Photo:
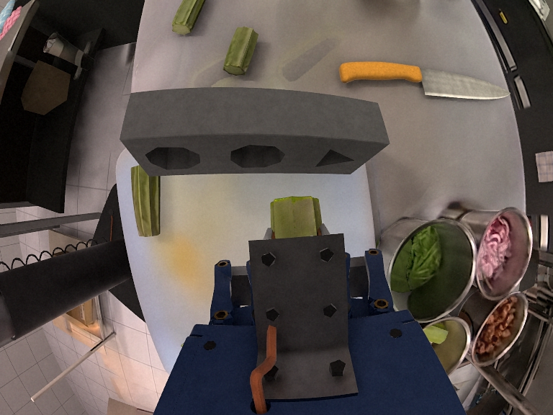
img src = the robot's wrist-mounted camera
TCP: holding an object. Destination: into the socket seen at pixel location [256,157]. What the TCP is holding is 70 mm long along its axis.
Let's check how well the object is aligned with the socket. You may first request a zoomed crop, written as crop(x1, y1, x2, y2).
crop(220, 130, 390, 300)
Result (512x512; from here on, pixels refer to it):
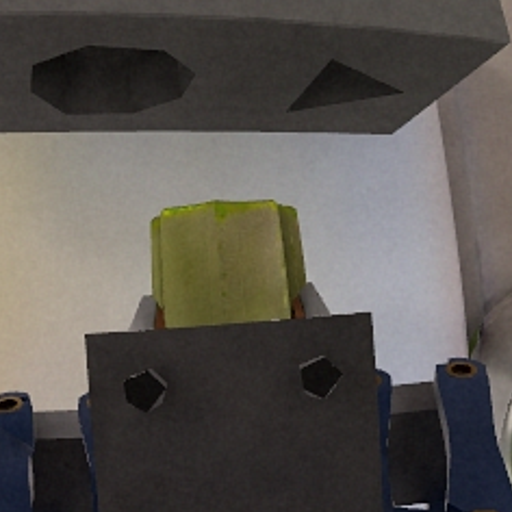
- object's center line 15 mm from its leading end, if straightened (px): [224, 268]
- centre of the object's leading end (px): [219, 211]
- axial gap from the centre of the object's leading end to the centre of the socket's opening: 36.0 mm
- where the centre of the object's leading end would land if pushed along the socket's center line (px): [207, 85]
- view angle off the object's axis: 81°
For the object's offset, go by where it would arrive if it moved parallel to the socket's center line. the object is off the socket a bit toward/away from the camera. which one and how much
away, 6.2 mm
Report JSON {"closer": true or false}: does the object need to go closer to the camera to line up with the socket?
{"closer": true}
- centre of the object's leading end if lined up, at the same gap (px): [115, 213]
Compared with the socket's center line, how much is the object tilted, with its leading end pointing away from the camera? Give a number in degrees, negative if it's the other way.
-5
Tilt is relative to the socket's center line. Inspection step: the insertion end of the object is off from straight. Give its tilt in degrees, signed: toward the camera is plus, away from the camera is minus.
5°
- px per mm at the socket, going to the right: 3.7
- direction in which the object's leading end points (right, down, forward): [-0.07, -0.99, 0.13]
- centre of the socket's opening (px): [108, 83]
